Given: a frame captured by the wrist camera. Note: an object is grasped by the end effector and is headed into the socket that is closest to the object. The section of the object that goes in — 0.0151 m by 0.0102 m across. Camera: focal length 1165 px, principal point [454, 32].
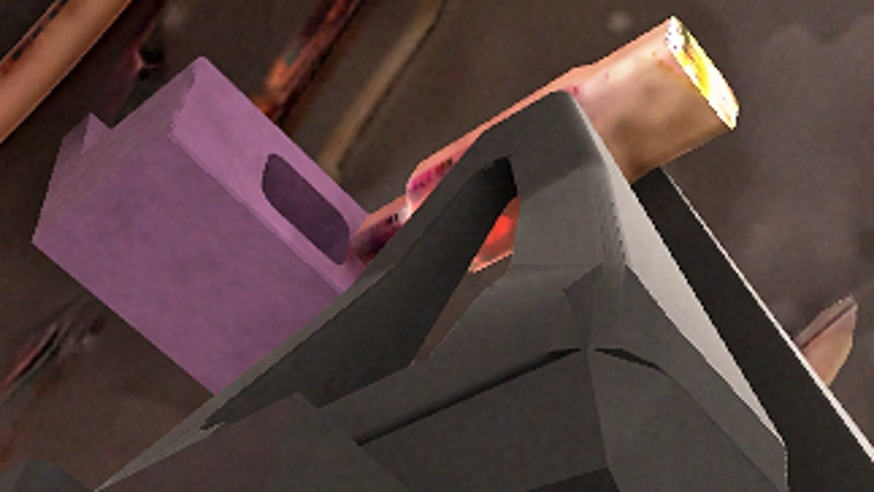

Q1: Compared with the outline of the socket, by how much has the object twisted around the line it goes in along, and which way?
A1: Clockwise, 12.0°.
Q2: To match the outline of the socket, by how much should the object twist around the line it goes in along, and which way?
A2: Anticlockwise, 12.0°.
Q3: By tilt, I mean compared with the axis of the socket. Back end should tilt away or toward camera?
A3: away
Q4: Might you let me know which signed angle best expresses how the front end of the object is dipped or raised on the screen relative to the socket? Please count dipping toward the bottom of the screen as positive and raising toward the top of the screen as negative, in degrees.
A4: -4.3°
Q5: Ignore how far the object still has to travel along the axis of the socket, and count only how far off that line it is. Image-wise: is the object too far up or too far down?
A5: Too far down
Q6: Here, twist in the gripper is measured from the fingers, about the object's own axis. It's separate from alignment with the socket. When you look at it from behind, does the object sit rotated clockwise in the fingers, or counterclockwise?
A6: clockwise
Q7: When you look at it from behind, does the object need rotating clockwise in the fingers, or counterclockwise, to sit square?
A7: counterclockwise
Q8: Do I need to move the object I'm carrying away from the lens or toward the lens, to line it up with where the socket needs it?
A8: I need to move it toward the lens.
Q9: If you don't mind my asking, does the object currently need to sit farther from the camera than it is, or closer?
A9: closer
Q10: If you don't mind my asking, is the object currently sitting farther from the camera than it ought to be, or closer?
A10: farther
